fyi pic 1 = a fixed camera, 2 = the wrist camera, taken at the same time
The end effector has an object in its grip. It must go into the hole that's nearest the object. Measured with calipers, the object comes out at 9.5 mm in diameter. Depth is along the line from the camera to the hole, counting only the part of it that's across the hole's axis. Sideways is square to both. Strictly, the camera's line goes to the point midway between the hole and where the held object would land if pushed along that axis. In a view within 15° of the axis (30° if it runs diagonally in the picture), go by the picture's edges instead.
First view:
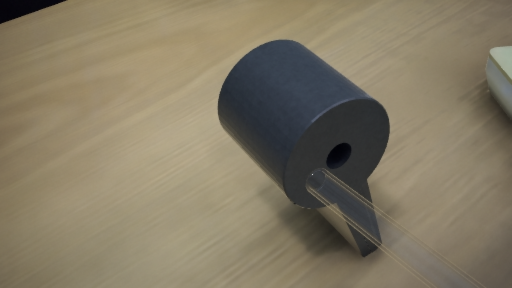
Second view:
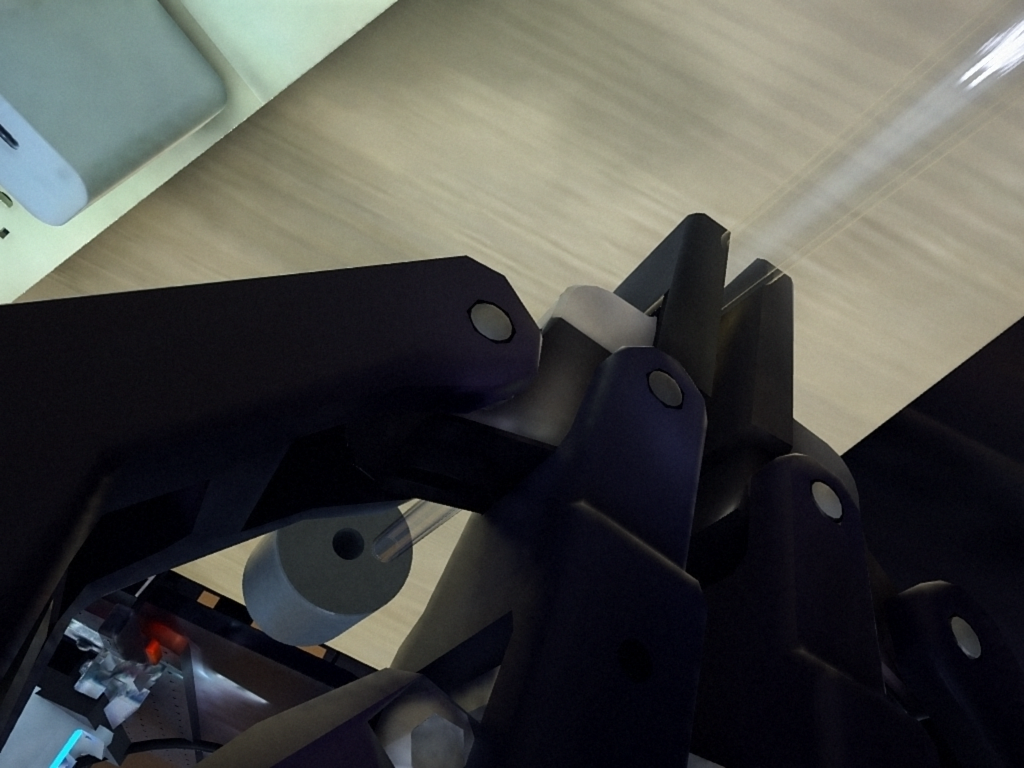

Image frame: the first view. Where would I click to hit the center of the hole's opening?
(339, 155)
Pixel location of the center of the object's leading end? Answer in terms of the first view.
(316, 179)
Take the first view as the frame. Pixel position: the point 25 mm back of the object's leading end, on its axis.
(364, 216)
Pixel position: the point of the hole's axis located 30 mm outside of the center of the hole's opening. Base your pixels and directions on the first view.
(395, 206)
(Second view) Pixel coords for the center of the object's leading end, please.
(385, 548)
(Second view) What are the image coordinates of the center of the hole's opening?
(348, 543)
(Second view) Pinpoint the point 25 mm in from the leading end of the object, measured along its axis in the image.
(409, 528)
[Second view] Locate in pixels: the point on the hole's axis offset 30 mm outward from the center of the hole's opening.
(383, 512)
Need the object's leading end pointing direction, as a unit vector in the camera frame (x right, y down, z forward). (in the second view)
[-0.44, 0.42, 0.79]
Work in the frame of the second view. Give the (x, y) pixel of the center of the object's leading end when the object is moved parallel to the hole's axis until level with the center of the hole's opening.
(382, 550)
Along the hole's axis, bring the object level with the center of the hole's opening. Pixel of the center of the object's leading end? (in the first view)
(312, 175)
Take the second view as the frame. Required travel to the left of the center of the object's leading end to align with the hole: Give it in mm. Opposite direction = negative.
+12
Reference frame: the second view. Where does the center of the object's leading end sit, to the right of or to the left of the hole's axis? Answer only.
Right
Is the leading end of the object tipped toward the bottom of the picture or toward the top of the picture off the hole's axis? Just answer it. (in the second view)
Up
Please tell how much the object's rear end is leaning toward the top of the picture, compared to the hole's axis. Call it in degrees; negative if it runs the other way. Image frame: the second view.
-4.7
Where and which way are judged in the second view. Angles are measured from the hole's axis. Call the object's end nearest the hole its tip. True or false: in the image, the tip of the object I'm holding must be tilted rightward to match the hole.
False
